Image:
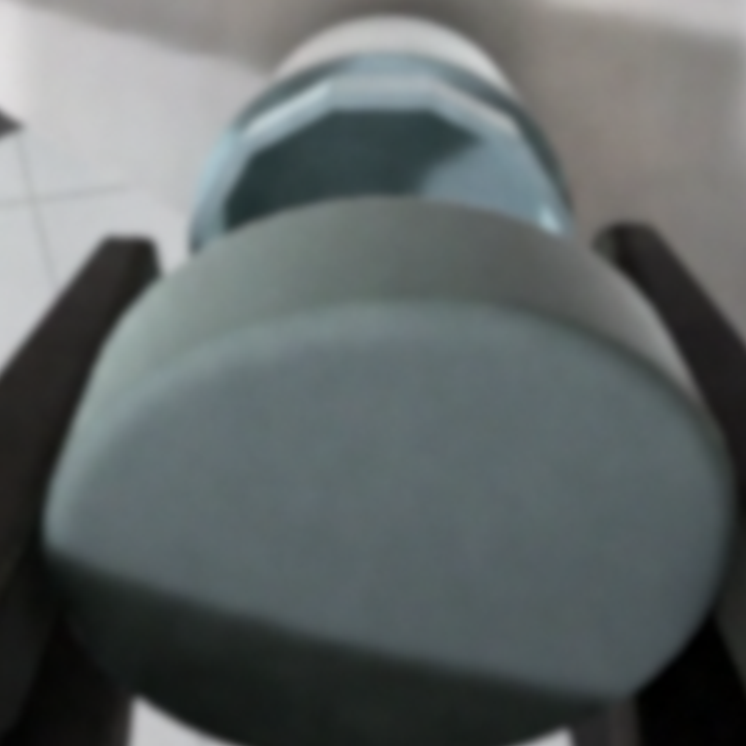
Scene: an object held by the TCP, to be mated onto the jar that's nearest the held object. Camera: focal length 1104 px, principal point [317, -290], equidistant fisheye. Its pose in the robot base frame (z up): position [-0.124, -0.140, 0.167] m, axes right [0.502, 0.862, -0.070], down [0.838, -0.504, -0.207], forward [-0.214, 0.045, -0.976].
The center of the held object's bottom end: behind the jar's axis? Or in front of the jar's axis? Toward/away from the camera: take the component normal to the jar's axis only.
behind

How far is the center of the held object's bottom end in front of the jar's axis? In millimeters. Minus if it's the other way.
-5

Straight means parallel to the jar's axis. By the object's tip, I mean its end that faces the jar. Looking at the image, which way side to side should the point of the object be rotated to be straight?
Right

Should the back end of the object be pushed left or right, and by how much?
Left, 3.2°

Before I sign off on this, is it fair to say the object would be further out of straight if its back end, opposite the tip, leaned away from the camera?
Yes

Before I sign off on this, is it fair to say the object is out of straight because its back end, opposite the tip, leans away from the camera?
Yes

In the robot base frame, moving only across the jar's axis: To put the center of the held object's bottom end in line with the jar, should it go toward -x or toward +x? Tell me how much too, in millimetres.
-x, 5 mm

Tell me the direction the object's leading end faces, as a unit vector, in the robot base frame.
[-0.19, 0.05, -0.98]

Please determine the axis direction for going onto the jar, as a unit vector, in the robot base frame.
[0.00, 0.00, -1.00]
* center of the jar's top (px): [379, 278]
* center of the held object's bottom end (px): [386, 444]
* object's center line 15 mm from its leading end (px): [394, 581]
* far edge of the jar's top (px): [372, 449]
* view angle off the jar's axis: 17.5 degrees
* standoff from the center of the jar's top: 24 mm
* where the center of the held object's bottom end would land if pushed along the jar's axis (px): [389, 333]
